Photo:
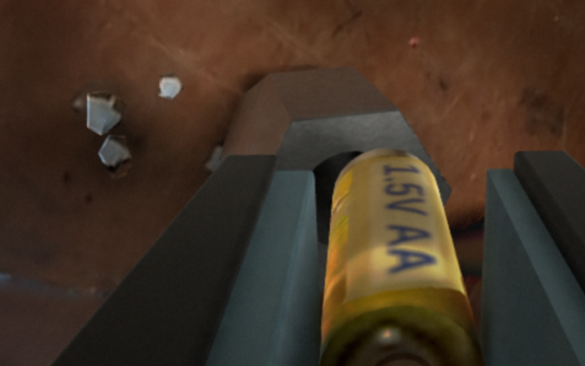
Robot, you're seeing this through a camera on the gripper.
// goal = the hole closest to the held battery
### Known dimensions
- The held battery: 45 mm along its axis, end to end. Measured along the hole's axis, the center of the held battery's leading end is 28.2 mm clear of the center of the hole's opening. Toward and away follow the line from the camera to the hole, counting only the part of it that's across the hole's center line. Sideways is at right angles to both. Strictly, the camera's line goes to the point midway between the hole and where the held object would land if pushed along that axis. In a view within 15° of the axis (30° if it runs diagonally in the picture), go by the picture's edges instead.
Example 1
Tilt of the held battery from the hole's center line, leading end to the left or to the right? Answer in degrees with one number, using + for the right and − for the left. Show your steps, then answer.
Leading end at (385, 197)
30 mm back along its center line: (395, 300)
If it were straight, that would be at (451, 291)
The difference has a component of 52.3 px to the left
At about 9.97 px/mm, that's 52.3 / 9.97 = 5.2 mm
Its rear end leans asin(5.2 / 30) = 10° that way, so its leading end points to the right
Answer: 10

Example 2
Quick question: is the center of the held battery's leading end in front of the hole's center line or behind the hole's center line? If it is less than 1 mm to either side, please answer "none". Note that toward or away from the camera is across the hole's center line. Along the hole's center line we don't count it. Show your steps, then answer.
Leading end at (385, 197), hole at (352, 204)
Gap along the axis ≈ 28.2 mm
Pushed straight in, it lands at (348, 144)
Its miss has a component of 53.1 px toward the viewer
Scale that way ≈ 5.55 px/mm
Offset = 53.1 / 5.55 = 9.6 mm
Answer: In front
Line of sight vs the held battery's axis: 20°
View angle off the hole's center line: 22°
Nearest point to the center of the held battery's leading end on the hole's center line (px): (389, 269)
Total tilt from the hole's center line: 11°
